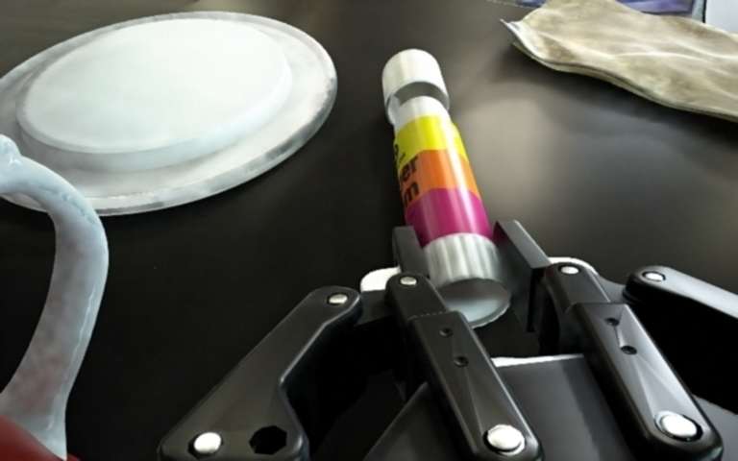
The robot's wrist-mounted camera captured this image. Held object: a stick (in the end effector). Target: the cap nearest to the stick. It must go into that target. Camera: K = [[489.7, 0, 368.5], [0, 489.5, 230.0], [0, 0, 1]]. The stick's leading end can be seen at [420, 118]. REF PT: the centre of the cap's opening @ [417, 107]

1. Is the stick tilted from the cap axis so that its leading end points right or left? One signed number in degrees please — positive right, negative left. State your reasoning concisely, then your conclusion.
Leading end at [420, 118]
50 mm back along its center line: [437, 188]
If it were straight, that would be at [435, 189]
The difference has a component of 2.6 px right
At about 2.52 px/mm, that's 2.6 / 2.52 = 1.0 mm
Its back end leans asin(1.0 / 50) = 1° that way, so its leading end points left
Answer: -1
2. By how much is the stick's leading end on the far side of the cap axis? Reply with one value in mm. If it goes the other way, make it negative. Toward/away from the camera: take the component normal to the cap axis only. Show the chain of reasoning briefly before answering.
Leading end at [420, 118], cap at [417, 107]
Gap along the axis ≈ 5.7 mm
Pushed straight in, it lands at [418, 111]
Its miss has a component of 3.7 px away from the camera
Scale that way ≈ 1.77 px/mm
Offset = 3.7 / 1.77 = 2.1 mm
Answer: 2.1
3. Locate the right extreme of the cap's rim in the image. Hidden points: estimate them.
[446, 100]
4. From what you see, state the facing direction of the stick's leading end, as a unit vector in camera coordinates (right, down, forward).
[-0.07, -0.72, 0.69]
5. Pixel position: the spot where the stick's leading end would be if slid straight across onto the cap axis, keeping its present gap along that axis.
[418, 114]
